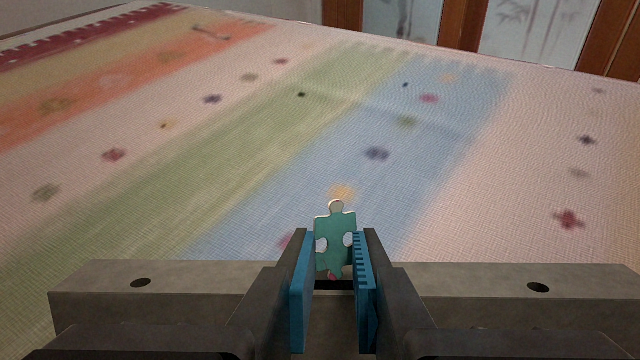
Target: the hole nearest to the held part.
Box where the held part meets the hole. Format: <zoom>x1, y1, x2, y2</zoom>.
<zoom>280, 160, 430, 310</zoom>
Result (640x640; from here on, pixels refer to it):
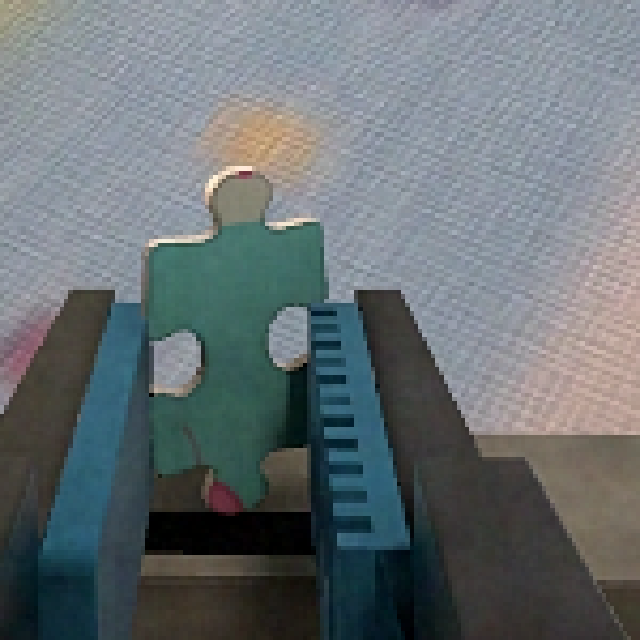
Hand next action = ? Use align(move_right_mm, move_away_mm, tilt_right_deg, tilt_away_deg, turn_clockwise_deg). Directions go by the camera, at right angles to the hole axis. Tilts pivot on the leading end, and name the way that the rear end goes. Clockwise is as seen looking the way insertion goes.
align(-0.4, 0.1, 0, 0, 25)
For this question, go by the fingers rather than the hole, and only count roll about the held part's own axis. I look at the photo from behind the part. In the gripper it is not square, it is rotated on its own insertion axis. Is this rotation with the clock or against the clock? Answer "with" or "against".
against
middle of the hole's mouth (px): [230, 532]
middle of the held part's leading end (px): [235, 510]
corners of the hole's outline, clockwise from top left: [103, 510], [359, 512], [364, 556], [96, 553]
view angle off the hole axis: 60°
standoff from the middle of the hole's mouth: 2 mm
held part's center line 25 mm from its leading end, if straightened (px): [233, 222]
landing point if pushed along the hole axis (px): [235, 533]
